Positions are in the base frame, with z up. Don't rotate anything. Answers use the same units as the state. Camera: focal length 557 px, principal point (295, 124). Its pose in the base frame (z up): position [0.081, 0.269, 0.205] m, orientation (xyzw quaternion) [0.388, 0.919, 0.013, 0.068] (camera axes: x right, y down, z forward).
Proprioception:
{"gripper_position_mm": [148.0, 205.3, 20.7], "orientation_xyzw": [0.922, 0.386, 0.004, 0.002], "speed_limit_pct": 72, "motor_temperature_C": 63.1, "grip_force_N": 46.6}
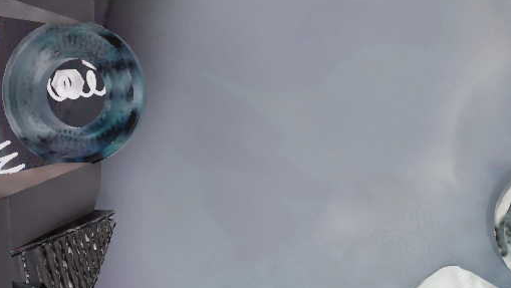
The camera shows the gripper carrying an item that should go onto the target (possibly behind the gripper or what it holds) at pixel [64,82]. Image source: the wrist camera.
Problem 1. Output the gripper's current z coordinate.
20.7 mm
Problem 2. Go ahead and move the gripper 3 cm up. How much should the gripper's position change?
[0.0, 0.0, 30.0]
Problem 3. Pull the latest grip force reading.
46.6 N
